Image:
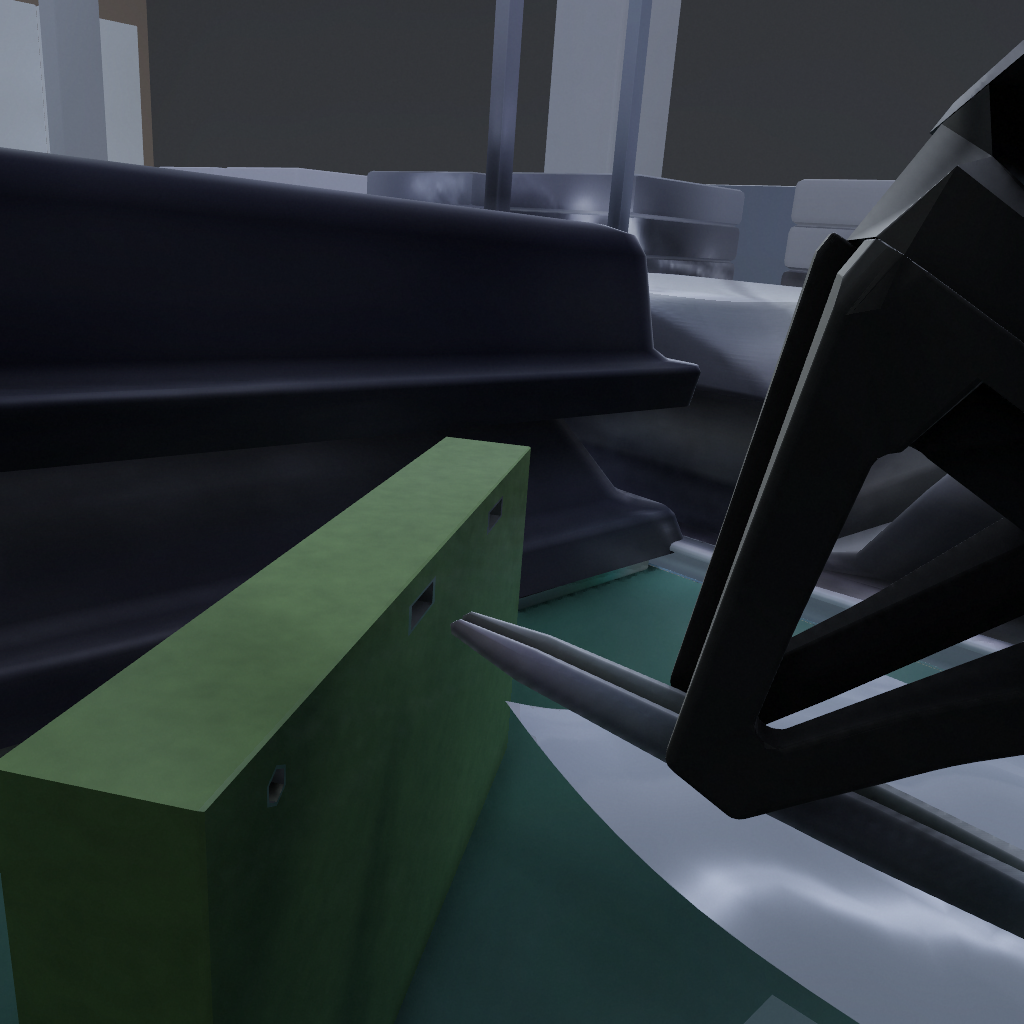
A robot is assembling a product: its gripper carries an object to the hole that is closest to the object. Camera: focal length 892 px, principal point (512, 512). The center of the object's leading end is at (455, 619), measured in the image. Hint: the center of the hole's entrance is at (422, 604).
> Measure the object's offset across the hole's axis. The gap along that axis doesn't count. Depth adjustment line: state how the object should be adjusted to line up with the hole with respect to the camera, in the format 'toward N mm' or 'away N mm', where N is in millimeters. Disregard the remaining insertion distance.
away 4 mm
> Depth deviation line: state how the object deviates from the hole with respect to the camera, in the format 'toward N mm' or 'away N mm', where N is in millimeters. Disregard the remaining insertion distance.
toward 4 mm
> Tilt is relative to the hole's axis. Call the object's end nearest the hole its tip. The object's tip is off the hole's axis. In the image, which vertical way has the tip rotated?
Up
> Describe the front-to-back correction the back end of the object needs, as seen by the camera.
Leaning toward the camera
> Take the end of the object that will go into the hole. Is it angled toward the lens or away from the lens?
Toward the lens
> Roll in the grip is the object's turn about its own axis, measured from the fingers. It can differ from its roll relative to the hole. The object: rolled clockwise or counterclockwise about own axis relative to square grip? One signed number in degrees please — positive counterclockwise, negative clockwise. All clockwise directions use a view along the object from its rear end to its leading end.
-7
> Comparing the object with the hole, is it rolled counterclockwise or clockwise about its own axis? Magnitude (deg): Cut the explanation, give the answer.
6 deg clockwise
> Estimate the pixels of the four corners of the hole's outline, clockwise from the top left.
(433, 580), (432, 603), (411, 630), (411, 606)
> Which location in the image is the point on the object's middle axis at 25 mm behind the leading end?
(589, 684)
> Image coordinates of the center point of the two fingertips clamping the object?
(701, 745)
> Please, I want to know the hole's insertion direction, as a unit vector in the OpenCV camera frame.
[-0.97, -0.13, 0.18]
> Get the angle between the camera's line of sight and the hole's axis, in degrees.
75
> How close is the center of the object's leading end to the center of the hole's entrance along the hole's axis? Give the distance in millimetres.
7 mm
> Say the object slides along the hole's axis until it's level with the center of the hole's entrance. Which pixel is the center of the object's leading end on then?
(415, 613)
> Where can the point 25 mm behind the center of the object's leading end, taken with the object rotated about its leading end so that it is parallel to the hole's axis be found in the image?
(601, 642)
